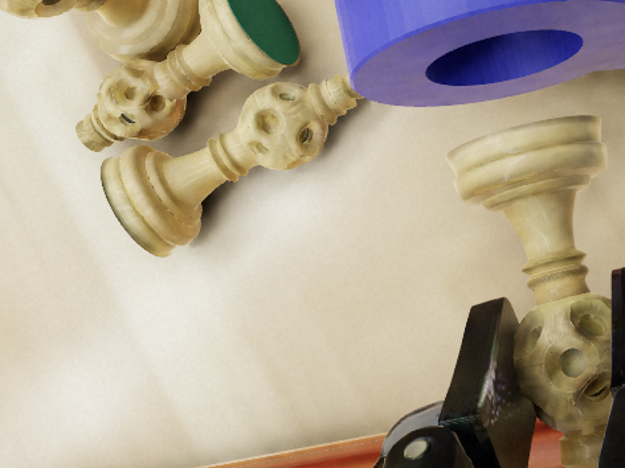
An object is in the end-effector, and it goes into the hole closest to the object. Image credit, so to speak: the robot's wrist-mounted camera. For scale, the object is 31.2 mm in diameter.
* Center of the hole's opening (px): (504, 59)
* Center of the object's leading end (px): (523, 139)
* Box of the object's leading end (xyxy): [445, 115, 600, 162]
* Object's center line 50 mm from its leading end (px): (586, 392)
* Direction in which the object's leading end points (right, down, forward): [-0.24, -0.96, 0.13]
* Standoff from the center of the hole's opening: 17.2 mm
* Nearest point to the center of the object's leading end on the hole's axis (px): (523, 141)

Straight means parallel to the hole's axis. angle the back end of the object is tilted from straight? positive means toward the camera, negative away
-1.8°

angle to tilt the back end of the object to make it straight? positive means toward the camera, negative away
+1.8°

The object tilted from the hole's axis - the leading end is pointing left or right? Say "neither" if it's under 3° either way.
neither
